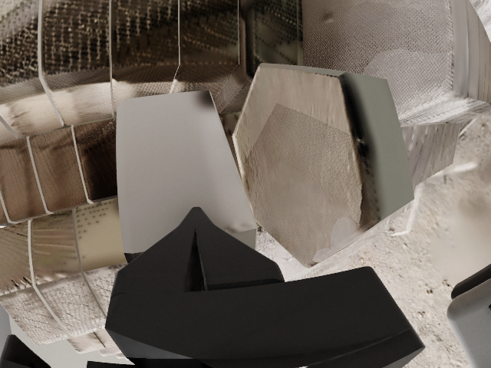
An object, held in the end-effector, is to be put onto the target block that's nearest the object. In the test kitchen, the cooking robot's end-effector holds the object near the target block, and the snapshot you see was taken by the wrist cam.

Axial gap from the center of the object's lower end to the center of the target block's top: 71.4 mm
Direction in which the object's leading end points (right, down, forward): [0.93, -0.16, 0.32]
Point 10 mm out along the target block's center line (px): (274, 167)

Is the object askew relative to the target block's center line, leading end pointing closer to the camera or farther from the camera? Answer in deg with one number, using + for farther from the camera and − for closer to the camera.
-9

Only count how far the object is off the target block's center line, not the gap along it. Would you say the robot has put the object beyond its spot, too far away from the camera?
Yes

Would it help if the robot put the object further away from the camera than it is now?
No
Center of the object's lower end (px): (214, 211)
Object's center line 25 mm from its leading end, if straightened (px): (190, 217)
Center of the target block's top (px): (282, 165)
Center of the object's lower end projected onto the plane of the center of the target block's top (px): (274, 194)

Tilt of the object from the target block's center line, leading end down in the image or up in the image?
Down

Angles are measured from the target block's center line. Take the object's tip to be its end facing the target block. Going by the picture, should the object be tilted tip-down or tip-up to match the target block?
tip-up
